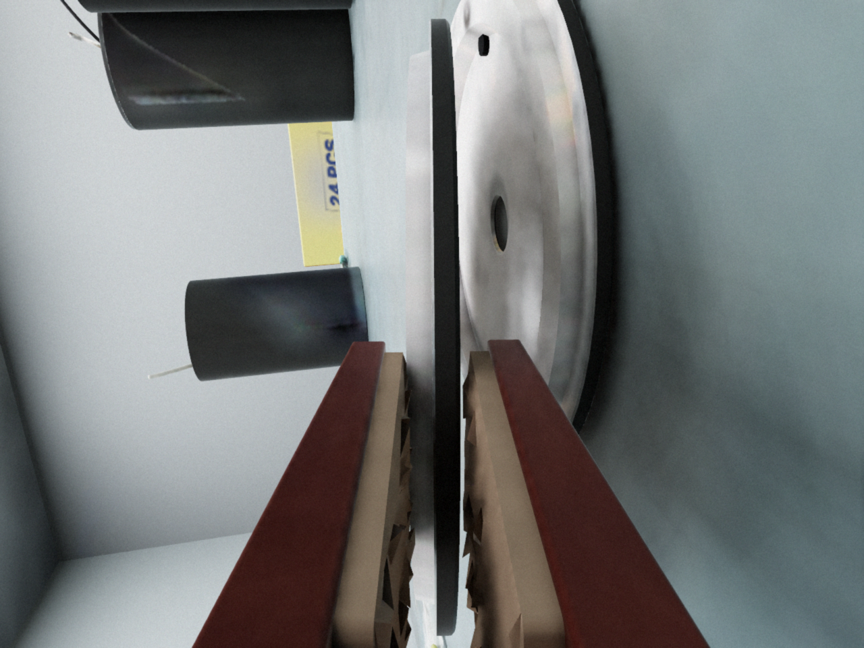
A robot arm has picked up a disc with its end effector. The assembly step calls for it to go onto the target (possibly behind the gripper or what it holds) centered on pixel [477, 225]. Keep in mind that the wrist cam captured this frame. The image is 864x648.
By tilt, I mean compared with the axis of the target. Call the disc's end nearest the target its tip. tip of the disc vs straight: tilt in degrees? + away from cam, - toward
-10°
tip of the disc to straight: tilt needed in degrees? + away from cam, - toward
+10°
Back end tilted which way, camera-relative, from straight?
Away from the camera.
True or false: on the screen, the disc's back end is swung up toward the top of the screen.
True
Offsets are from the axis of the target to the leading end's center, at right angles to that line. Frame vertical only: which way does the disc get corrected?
Toward the top
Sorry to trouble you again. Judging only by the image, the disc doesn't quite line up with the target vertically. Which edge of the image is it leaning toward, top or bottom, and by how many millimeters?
Bottom, 17.8 mm
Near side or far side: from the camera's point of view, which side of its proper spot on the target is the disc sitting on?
Near side
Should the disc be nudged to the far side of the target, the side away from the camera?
Yes
